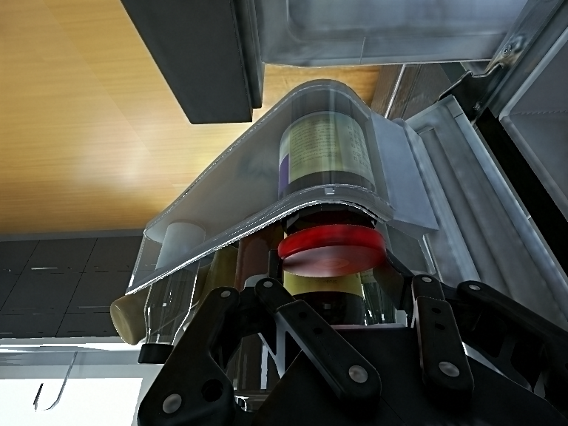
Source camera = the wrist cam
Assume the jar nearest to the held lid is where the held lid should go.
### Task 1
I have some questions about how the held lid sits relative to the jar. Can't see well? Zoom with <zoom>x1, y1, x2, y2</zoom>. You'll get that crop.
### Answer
<zoom>230, 140, 390, 300</zoom>
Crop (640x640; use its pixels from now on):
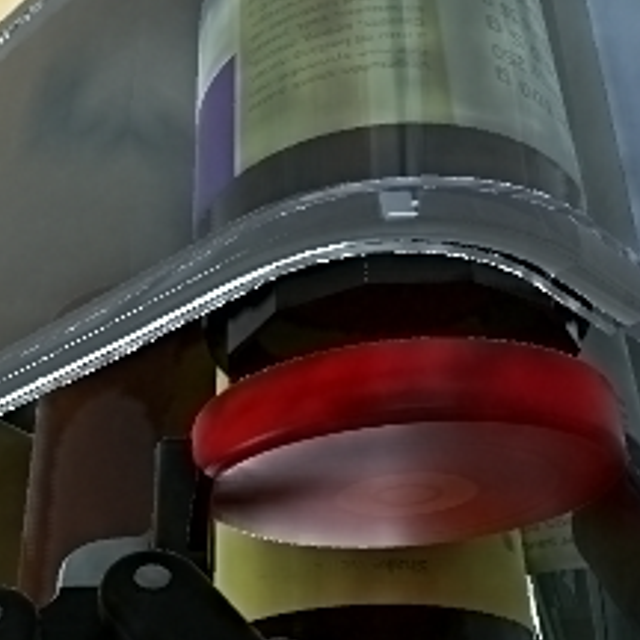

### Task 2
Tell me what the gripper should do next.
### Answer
Swing the held lid's tail end 3° toward the camera, pivoting on its leading end. Move the held lid 0.8 mm right and 4.7 mm away from the camera. Then push it straight on.
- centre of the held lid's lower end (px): (398, 426)
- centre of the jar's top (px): (397, 375)
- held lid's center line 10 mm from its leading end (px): (405, 489)
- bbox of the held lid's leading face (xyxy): [191, 335, 613, 490]
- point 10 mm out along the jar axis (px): (403, 431)
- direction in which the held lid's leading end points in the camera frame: [-0.02, -0.88, 0.48]
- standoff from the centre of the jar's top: 11.3 mm
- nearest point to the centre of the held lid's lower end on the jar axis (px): (404, 438)
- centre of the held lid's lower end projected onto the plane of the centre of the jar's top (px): (391, 362)
